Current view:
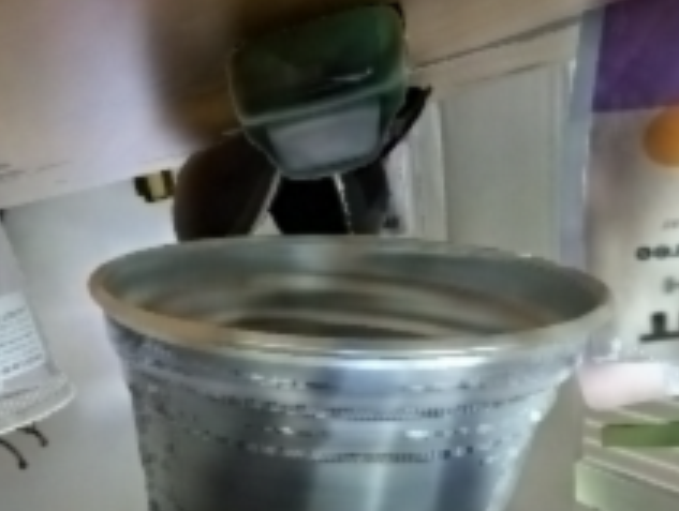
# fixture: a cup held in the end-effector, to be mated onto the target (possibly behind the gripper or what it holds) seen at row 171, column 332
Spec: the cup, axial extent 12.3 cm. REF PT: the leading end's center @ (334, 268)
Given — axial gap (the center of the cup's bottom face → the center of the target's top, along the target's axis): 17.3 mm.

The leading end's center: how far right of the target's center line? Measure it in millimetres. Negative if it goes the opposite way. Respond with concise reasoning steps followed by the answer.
Leading end at (334, 268), target at (332, 171)
Gap along the axis ≈ 17.3 mm
Pushed straight on, it lands at (321, 174)
Its miss has a component of 10.9 px left
Scale that way ≈ 5.53 px/mm
Offset = 10.9 / 5.53 = 2.0 mm
Answer: -2.0

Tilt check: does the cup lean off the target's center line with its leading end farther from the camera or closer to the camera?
closer

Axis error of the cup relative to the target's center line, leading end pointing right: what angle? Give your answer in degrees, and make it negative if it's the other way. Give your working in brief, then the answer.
Leading end at (334, 268)
50 mm back along its center line: (315, 487)
If it were straight, that would be at (365, 490)
The difference has a component of 49.6 px left
At about 4.44 px/mm, that's 49.6 / 4.44 = 11.2 mm
Its back end leans asin(11.2 / 50) = 13° that way, so its leading end points right
Answer: +13
